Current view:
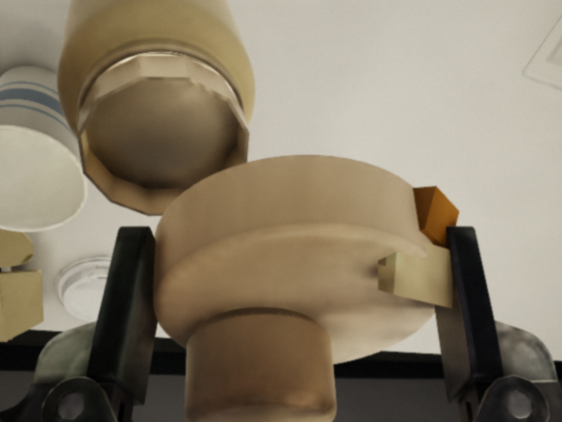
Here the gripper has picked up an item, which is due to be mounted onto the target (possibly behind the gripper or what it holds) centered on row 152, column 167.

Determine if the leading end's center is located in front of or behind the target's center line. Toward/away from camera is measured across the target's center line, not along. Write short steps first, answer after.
Leading end at (295, 246), target at (167, 152)
Gap along the axis ≈ 82.9 mm
Pushed straight on, it lands at (246, 100)
Its miss has a component of 37.8 px toward the viewer
Scale that way ≈ 2.22 px/mm
Offset = 37.8 / 2.22 = 17.0 mm
So: in front

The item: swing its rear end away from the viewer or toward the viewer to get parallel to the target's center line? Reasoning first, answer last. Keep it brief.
Leading end at (295, 246)
30 mm back along its center line: (303, 347)
If it were straight, that would be at (324, 332)
The difference has a component of 13.1 px away from the viewer
At about 2.42 px/mm, that's 13.1 / 2.42 = 5.4 mm
Its rear end leans asin(5.4 / 30) = 10° that way, so its leading end points toward the viewer
So: toward

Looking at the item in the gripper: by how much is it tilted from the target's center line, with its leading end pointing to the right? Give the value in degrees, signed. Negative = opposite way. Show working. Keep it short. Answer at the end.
Leading end at (295, 246)
30 mm back along its center line: (303, 347)
If it were straight, that would be at (324, 332)
The difference has a component of 21.3 px to the left
At about 4.1 px/mm, that's 21.3 / 4.1 = 5.2 mm
Its rear end leans asin(5.2 / 30) = 10° that way, so its leading end points to the right
So: +10
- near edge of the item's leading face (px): (286, 150)
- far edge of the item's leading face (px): (302, 310)
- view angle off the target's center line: 34°
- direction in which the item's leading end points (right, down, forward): [-0.07, -0.81, 0.59]
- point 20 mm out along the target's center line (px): (170, 182)
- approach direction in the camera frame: [-0.24, -0.66, 0.71]
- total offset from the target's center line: 38.6 mm
